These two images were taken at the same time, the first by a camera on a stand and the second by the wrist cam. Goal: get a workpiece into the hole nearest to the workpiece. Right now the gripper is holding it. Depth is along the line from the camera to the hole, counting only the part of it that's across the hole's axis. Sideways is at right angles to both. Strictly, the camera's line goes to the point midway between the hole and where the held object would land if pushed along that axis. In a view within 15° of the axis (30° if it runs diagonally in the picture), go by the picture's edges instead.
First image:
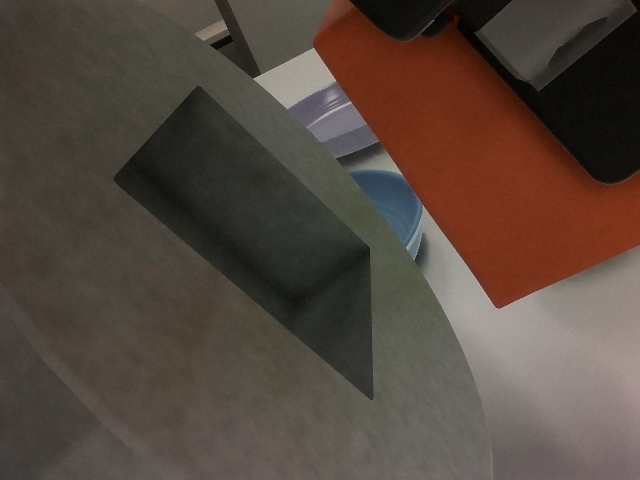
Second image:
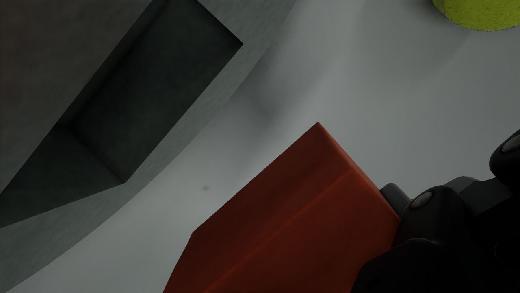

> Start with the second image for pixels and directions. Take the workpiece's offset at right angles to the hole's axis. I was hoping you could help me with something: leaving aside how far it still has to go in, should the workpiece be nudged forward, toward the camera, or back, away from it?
forward
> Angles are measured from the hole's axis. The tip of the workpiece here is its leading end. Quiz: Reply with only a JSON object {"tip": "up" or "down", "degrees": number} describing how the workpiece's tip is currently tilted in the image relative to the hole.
{"tip": "up", "degrees": 2.4}
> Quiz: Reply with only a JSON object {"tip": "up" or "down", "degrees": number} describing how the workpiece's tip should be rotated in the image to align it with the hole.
{"tip": "down", "degrees": 2.4}
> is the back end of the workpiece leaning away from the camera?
yes
